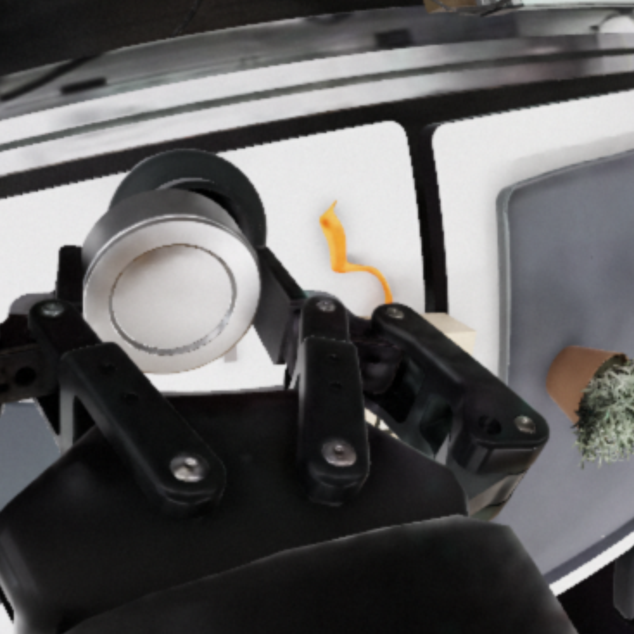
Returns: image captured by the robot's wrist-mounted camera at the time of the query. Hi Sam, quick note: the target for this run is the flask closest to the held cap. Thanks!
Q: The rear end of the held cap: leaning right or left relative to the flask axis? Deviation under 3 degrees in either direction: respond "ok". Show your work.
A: Leading end at (163, 268)
20 mm back along its center line: (172, 300)
If it were straight, that would be at (165, 282)
The difference has a component of 7.9 px right
At about 3.36 px/mm, that's 7.9 / 3.36 = 2.4 mm
Its rear end leans asin(2.4 / 20) = 7° that way, so its leading end points left
Answer: right
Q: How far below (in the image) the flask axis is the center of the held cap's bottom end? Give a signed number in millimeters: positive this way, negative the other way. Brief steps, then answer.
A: Leading end at (163, 268), flask at (196, 248)
Gap along the axis ≈ 13.4 mm
Pushed straight on, it lands at (161, 260)
Its miss has a component of 12.3 px down in the image
Scale that way ≈ 2.77 px/mm
Offset = 12.3 / 2.77 = 4.4 mm
Answer: +4.4
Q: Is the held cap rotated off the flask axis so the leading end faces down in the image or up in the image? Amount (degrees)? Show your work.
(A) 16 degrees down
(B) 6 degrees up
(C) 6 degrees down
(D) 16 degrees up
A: Leading end at (163, 268)
20 mm back along its center line: (172, 300)
If it were straight, that would be at (165, 282)
The difference has a component of 18.4 px down in the image
At about 3.27 px/mm, that's 18.4 / 3.27 = 5.6 mm
Its rear end leans asin(5.6 / 20) = 16° that way, so its leading end points up in the image
Answer: D
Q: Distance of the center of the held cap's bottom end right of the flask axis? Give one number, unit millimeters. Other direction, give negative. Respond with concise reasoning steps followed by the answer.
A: Leading end at (163, 268), flask at (196, 248)
Gap along the axis ≈ 13.4 mm
Pushed straight on, it lands at (161, 260)
Its miss has a component of 34.9 px left
Scale that way ≈ 2.79 px/mm
Offset = 34.9 / 2.79 = 12.5 mm
Answer: -12.5
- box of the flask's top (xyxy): [129, 180, 262, 313]
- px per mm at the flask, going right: 2.8
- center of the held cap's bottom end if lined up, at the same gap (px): (201, 255)
